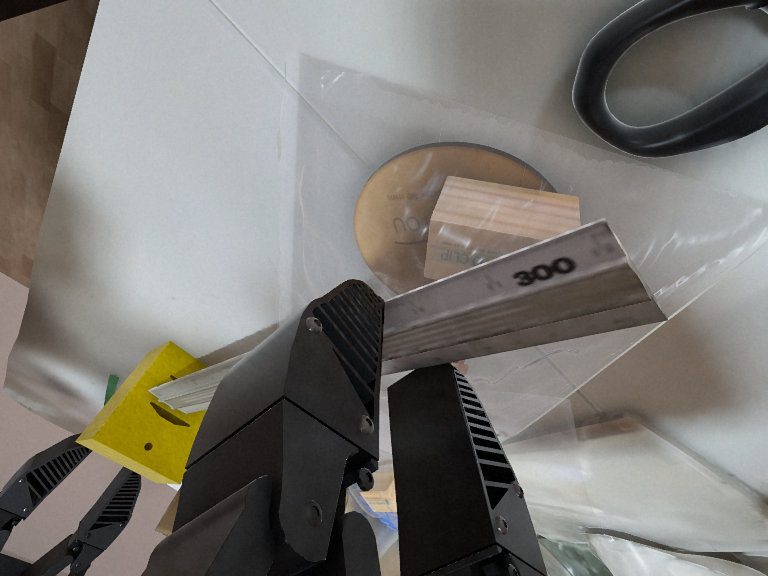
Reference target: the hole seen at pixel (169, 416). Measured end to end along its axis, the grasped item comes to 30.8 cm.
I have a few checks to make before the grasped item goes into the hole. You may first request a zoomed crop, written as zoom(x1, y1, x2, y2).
zoom(120, 350, 250, 480)
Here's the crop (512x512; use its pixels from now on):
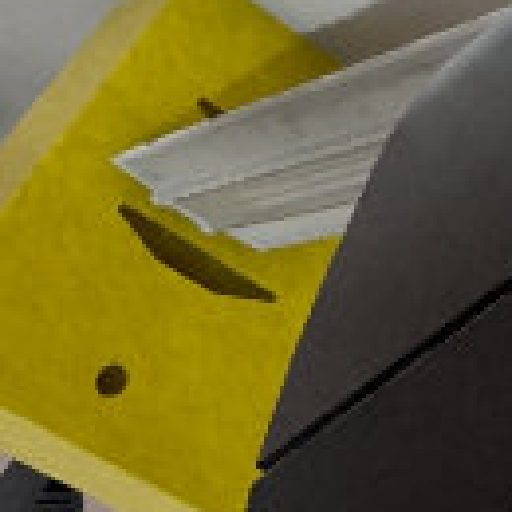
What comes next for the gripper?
Swing the grasped item's back end 3.4° away from the camera, pivoting on its leading end. Shift the grasped item 9.8 mm down in the image and 1.0 mm away from the camera. Then slide it straight in.
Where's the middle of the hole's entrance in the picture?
(193, 263)
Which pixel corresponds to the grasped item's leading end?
(185, 209)
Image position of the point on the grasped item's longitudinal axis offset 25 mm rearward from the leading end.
(230, 197)
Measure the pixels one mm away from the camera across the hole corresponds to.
5.9
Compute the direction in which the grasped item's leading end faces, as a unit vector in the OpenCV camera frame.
[-0.68, 0.28, 0.68]
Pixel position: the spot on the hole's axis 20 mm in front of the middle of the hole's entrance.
(237, 254)
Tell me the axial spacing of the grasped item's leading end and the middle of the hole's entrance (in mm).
2.1 mm
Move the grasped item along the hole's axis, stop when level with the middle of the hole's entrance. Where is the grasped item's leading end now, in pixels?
(180, 210)
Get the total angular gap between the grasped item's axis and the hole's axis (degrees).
3.4°
